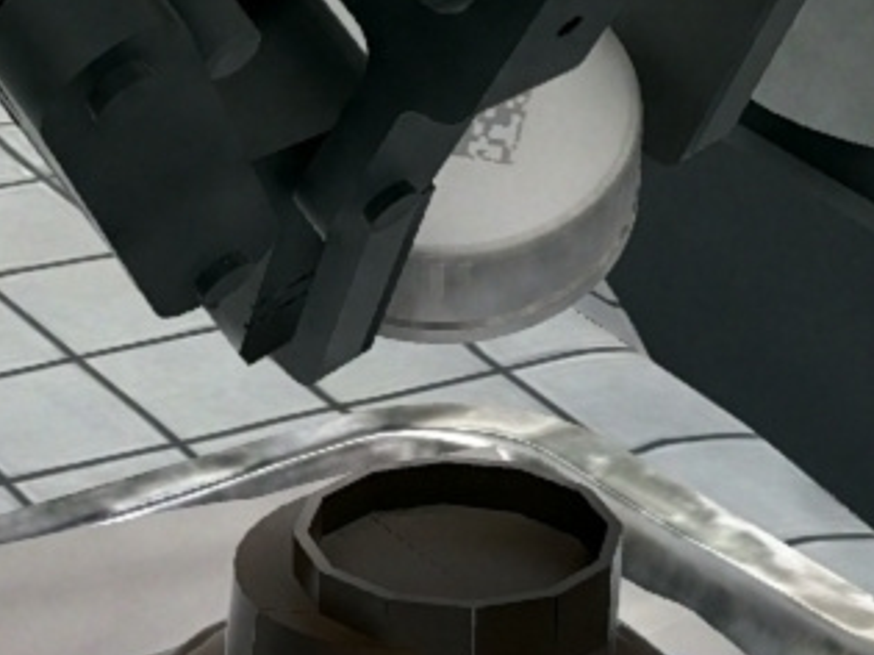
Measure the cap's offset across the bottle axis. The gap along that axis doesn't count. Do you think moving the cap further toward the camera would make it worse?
No
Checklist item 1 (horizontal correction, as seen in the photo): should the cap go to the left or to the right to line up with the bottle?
Right
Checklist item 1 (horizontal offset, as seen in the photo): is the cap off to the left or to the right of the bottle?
Left
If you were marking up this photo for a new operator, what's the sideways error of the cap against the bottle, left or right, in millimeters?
Left, 2.9 mm
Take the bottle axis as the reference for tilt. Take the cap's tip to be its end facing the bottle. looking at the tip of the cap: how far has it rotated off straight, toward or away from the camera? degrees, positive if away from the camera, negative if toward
+29°
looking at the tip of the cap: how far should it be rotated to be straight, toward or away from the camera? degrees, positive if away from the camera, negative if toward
-29°
